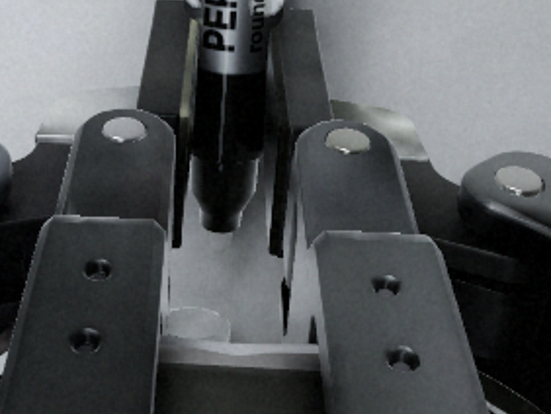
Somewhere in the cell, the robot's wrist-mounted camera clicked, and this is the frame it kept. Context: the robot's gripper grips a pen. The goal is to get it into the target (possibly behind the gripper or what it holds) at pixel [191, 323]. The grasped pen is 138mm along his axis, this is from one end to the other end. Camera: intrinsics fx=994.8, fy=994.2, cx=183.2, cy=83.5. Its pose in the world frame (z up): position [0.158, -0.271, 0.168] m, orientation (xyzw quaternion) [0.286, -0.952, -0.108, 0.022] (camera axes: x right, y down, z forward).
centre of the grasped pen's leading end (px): [218, 252]
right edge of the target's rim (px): [225, 324]
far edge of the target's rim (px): [192, 308]
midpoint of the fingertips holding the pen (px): [229, 61]
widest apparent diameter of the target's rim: 66 px
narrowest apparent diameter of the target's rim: 30 px
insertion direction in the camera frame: [-0.02, 0.98, 0.22]
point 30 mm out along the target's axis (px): [196, 157]
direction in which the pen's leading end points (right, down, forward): [-0.04, 0.92, 0.40]
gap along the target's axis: 13.2 mm
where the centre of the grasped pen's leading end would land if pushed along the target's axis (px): [216, 324]
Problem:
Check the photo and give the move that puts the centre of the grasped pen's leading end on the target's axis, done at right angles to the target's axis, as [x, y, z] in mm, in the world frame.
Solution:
[3.6, 2.2, -0.1]
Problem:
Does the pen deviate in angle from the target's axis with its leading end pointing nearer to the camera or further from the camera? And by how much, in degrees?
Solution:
11° further
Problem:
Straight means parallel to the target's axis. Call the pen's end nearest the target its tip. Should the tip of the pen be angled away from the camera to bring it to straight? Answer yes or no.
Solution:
no
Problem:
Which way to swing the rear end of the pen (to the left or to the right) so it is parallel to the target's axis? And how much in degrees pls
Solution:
1° left
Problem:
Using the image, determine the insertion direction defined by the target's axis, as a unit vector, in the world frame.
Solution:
[-0.53, 0.85, 0.00]
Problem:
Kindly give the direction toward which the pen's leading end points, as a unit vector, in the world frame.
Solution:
[-0.50, 0.84, -0.19]
